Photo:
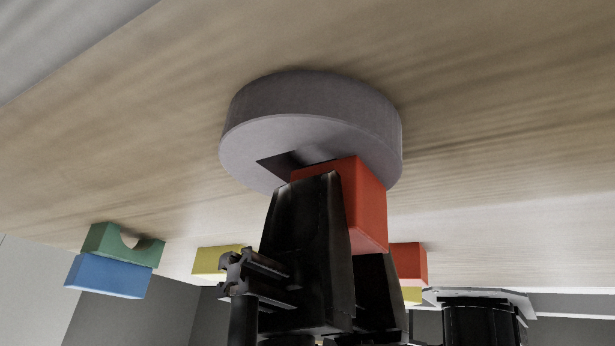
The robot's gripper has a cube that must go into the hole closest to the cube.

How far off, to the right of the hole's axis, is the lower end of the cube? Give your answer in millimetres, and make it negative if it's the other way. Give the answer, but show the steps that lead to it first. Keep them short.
Leading end at x=339, y=179, hole at x=308, y=171
Gap along the axis ≈ 0.7 mm
Pushed straight in, it lands at x=339, y=177
Its miss has a component of 31.6 px to the right
Scale that way ≈ 2.46 px/mm
Offset = 31.6 / 2.46 = 12.8 mm
So: 12.8
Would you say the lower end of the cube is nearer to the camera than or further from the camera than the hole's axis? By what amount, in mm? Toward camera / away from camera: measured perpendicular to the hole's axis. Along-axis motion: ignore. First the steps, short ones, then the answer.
Leading end at x=339, y=179, hole at x=308, y=171
Gap along the axis ≈ 0.7 mm
Pushed straight in, it lands at x=339, y=177
Its miss has a component of 3.9 px further from the camera
Scale that way ≈ 1.13 px/mm
Offset = 3.9 / 1.13 = 3.5 mm
So: 3.5 mm further
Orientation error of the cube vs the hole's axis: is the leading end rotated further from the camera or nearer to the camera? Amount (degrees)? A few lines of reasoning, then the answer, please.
If it were straight, the cube would be seen about 63° from end-on
It's seen about 62° from end-on
Its rear end leans 63 - 62 = 1° nearer to the camera, so its leading end points further from the camera
So: 1° further
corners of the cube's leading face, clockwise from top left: x=290, y=170, x=356, y=153, x=386, y=187, x=326, y=199
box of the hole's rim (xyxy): [254, 142, 361, 192]
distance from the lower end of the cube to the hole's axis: 13.3 mm
